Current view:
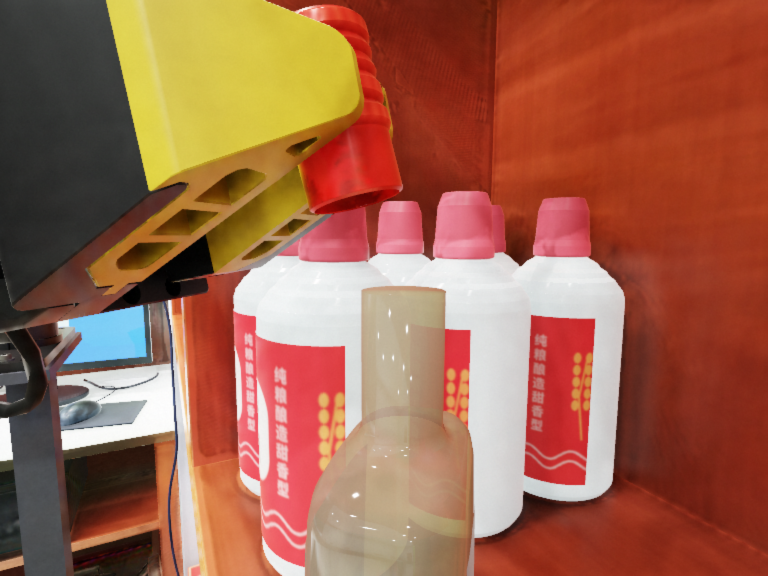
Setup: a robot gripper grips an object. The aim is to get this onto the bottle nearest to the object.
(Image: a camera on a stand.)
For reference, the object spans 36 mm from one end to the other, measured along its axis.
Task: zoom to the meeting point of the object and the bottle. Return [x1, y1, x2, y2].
[230, 120, 500, 390]
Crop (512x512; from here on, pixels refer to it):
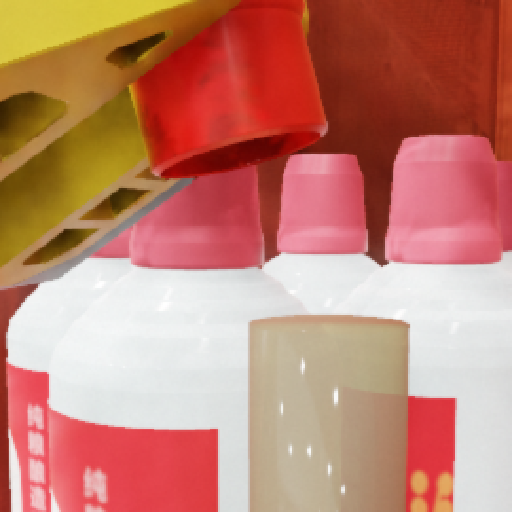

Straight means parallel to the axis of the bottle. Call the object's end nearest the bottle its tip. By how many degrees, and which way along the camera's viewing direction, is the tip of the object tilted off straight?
4° toward the camera

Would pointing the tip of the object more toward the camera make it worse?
Yes

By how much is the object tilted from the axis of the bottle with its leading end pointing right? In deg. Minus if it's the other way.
14

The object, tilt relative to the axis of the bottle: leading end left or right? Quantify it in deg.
Right, 14°

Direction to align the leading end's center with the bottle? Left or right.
Right
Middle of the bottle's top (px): (328, 323)
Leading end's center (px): (241, 156)
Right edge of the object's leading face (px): (329, 133)
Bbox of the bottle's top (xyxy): [249, 314, 409, 334]
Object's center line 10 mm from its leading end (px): (219, 70)
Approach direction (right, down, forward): [0.00, 0.99, 0.12]
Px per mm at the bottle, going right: 8.7
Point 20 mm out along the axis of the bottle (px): (330, 146)
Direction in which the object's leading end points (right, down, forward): [0.25, 0.97, 0.05]
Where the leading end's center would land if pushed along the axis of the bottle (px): (241, 321)
